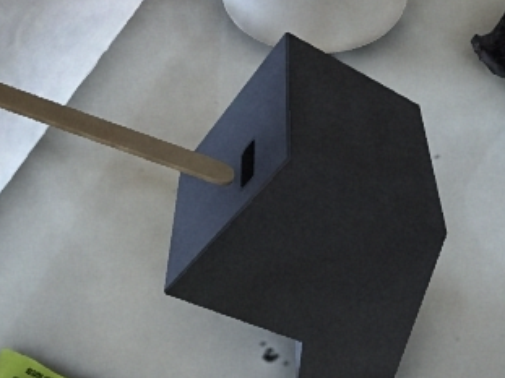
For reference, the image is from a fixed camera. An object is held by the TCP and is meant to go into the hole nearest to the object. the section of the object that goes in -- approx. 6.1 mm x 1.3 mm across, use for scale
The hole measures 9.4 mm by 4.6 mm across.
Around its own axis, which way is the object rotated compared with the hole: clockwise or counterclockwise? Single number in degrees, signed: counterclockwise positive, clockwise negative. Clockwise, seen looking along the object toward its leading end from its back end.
+8
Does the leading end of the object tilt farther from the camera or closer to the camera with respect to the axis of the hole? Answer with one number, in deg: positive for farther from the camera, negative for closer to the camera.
-9
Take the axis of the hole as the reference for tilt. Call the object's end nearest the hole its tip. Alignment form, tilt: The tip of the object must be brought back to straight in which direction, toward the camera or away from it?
The tip must be brought back 9° away from the camera.
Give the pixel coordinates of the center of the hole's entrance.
(247, 164)
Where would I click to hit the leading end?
(233, 177)
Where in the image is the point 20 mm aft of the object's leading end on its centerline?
(123, 138)
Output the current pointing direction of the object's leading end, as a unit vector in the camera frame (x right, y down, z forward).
[0.92, 0.32, 0.22]
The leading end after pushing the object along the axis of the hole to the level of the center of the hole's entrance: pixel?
(239, 180)
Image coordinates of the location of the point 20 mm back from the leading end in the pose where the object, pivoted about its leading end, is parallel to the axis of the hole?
(128, 130)
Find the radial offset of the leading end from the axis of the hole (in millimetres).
3.2
